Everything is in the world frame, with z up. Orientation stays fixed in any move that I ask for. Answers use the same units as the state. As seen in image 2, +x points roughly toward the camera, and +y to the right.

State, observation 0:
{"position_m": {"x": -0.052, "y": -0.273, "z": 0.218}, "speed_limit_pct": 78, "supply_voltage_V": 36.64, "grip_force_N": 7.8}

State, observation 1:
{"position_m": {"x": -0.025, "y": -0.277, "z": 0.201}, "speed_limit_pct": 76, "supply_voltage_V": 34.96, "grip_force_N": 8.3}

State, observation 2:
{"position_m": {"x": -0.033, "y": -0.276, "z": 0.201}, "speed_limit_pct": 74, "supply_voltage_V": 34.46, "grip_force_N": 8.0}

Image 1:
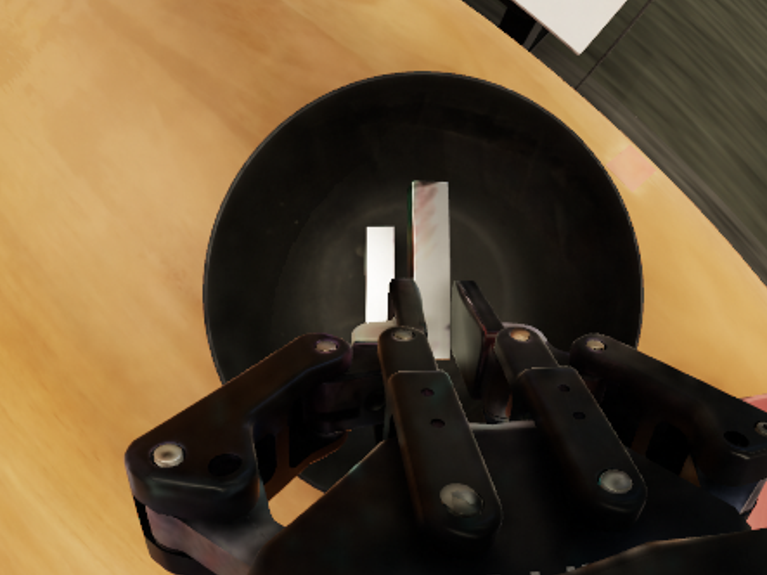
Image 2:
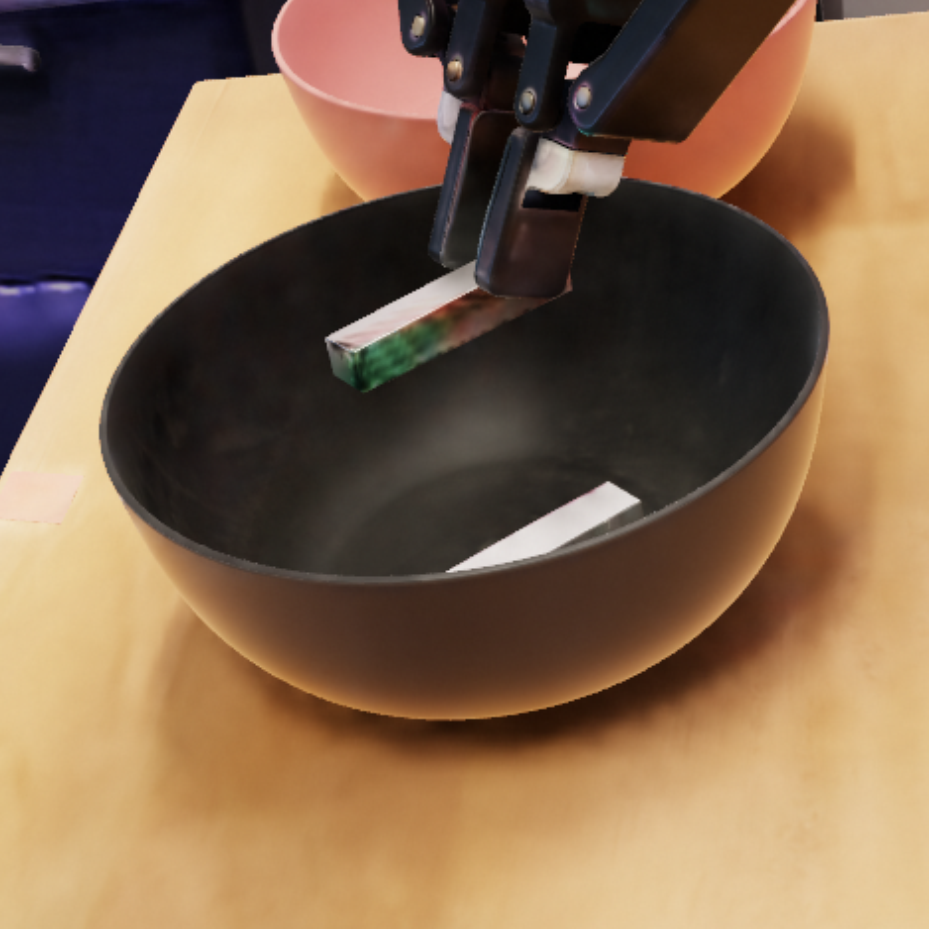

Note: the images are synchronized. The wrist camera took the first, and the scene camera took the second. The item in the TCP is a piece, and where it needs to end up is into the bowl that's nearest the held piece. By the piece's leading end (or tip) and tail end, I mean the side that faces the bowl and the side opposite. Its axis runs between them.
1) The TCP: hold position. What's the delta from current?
{"x": 0.000, "y": 0.000, "z": 0.000}
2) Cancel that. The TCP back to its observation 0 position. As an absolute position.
{"x": -0.052, "y": -0.273, "z": 0.218}
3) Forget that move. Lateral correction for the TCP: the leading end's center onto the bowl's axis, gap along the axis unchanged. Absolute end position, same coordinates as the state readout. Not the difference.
{"x": -0.040, "y": -0.276, "z": 0.201}
